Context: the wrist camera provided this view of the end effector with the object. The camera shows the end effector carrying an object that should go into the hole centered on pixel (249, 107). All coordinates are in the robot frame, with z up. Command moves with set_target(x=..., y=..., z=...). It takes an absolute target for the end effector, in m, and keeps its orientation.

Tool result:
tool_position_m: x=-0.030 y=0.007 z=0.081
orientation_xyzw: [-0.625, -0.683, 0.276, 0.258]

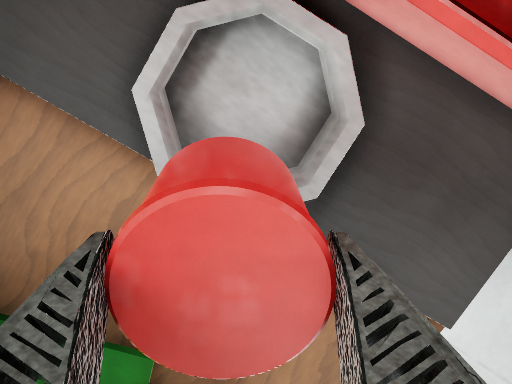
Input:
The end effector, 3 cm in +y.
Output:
set_target(x=-0.030, y=0.037, z=0.081)
